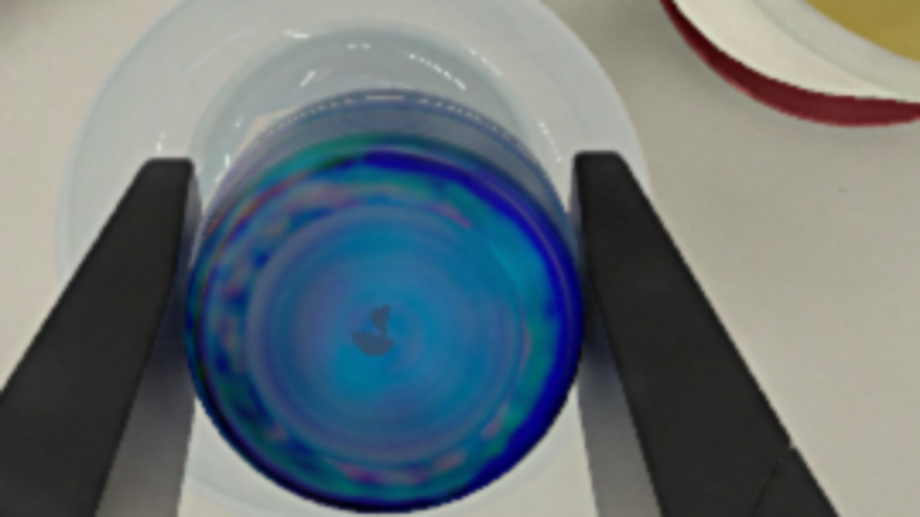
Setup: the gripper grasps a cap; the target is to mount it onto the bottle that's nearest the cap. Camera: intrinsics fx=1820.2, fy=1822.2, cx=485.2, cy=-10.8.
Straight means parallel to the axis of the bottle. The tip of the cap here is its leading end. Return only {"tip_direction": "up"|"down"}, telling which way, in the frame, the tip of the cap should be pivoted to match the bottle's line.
{"tip_direction": "down"}
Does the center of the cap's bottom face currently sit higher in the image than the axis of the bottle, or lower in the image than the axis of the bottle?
Lower
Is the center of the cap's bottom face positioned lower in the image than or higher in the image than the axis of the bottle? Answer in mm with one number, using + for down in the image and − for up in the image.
2.0
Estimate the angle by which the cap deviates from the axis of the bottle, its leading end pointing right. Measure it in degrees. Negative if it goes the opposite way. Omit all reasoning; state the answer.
1
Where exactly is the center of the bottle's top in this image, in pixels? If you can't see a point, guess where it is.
[347, 240]
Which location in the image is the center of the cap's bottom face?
[386, 267]
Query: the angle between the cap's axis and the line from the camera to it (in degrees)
20°
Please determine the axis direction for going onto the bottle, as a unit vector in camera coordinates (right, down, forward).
[-0.05, 0.09, 0.99]
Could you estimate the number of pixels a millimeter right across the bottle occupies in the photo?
11.1
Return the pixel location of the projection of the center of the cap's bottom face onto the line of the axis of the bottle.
[346, 244]
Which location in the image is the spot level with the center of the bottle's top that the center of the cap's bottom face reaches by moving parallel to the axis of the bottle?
[386, 262]
